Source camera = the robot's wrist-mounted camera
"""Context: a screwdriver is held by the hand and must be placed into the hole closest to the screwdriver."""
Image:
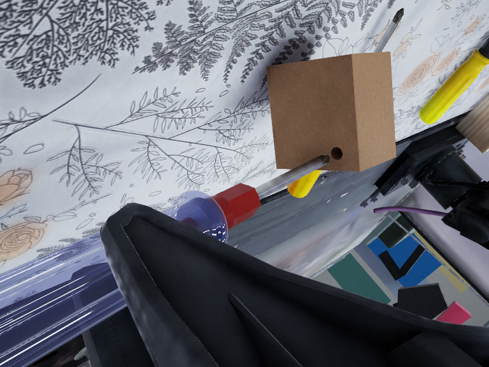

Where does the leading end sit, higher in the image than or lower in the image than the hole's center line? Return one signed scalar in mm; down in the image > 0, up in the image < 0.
0.3

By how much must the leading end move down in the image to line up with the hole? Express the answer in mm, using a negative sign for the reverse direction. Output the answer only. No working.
-0.3

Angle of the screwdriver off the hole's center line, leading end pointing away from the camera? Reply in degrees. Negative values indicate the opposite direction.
2

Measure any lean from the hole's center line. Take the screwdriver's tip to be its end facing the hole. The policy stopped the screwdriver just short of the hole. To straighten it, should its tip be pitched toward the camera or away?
Its tip should be pitched toward the camera.

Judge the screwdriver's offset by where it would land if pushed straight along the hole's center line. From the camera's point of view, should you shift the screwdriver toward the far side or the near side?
The near side

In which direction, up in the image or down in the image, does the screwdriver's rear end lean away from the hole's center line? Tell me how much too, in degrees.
down, 5 degrees

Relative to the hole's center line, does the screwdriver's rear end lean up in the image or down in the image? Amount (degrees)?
down, 5 degrees

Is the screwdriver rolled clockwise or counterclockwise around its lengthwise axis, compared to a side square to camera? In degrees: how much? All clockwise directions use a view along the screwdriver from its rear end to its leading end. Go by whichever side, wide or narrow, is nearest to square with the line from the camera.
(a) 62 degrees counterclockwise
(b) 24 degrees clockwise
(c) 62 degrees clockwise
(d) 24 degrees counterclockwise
b

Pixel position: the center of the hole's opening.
[336, 153]

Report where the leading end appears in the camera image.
[328, 156]

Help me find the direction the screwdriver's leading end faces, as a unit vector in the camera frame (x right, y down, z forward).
[0.61, -0.29, 0.74]

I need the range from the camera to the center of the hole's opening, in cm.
21.7 cm

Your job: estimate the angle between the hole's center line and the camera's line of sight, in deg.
33 degrees

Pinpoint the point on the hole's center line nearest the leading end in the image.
[332, 155]

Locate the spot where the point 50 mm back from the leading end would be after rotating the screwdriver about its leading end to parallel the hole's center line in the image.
[253, 182]

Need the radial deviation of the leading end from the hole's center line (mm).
1.8 mm
